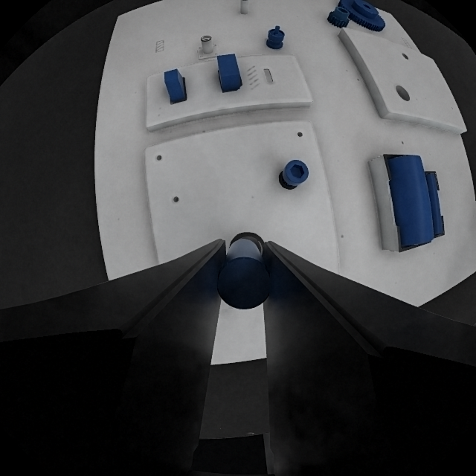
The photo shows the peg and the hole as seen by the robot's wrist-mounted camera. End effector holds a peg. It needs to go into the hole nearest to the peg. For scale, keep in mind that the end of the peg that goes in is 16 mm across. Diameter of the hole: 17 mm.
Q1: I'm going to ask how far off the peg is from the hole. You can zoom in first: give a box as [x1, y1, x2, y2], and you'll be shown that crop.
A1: [200, 200, 300, 300]
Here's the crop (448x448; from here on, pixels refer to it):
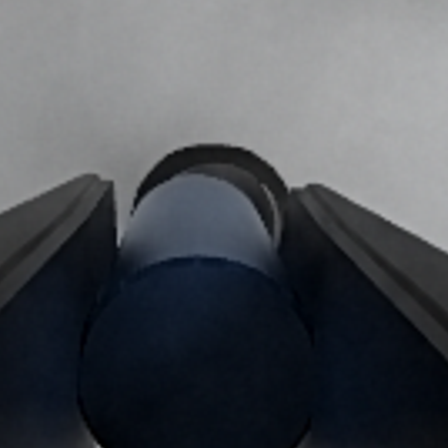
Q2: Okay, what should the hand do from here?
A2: Swing the peg's back end 3° up in the image, pivoting on its leading end. Move the peg 2.8 mm right. Then push it straight in.
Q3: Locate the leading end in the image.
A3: (195, 243)
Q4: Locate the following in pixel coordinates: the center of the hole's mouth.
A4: (215, 229)
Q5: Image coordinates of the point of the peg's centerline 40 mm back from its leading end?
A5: (198, 340)
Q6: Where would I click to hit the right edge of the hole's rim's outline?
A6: (281, 229)
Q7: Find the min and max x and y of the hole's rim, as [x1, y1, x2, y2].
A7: [149, 163, 280, 294]
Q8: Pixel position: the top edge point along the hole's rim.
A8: (215, 162)
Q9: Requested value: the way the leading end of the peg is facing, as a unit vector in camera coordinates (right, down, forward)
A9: [0.02, -0.10, 0.99]
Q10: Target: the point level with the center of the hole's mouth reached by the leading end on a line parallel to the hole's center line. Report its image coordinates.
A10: (193, 231)
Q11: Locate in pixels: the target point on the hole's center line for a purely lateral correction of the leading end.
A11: (219, 241)
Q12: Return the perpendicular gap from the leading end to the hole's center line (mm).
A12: 2.8 mm
